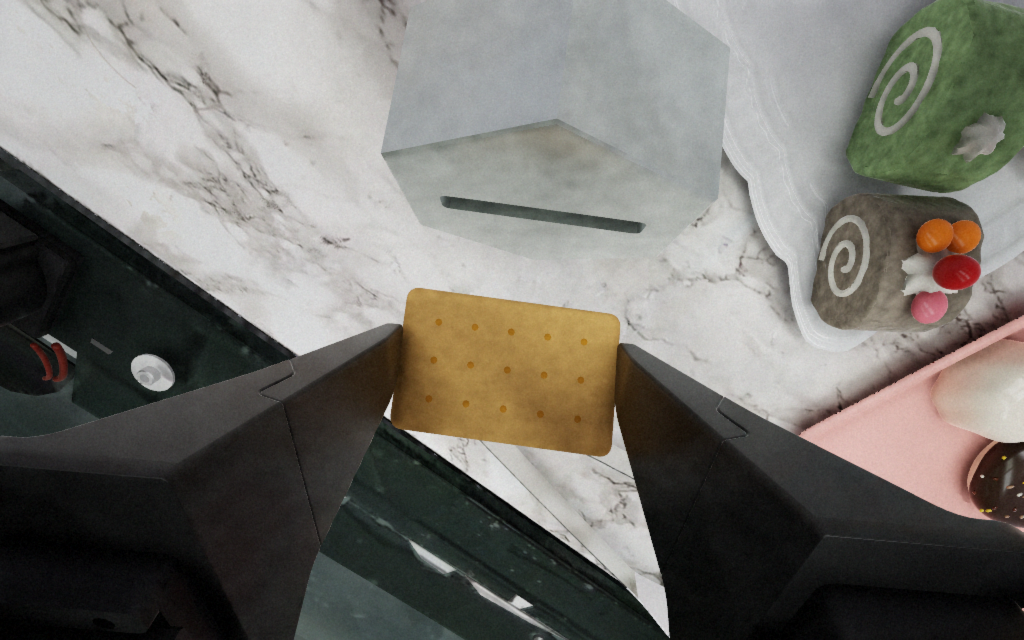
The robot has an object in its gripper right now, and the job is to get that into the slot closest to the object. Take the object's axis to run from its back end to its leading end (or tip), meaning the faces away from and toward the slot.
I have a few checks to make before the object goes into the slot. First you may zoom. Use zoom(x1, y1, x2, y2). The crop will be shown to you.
zoom(210, 50, 700, 540)
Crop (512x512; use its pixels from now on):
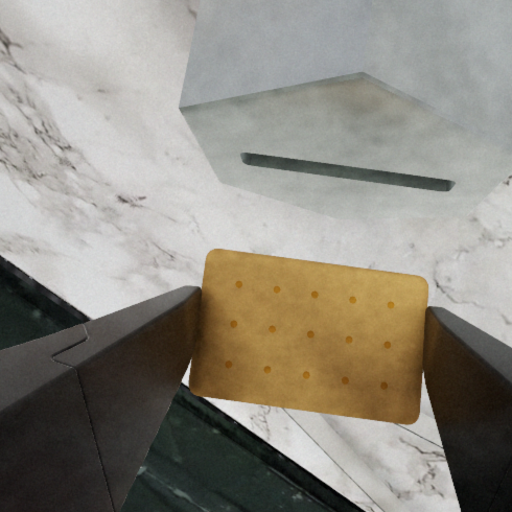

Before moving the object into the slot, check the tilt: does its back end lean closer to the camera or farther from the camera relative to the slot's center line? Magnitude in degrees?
1 degree farther

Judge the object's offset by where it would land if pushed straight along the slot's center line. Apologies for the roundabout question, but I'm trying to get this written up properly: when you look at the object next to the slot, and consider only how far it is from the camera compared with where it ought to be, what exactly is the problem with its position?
It's too close to the camera
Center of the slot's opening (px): [346, 172]
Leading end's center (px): [318, 263]
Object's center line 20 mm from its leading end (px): [307, 339]
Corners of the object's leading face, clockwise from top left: [208, 245], [429, 275], [422, 279], [213, 251]
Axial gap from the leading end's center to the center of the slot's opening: 27.4 mm
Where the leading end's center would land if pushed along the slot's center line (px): [332, 164]
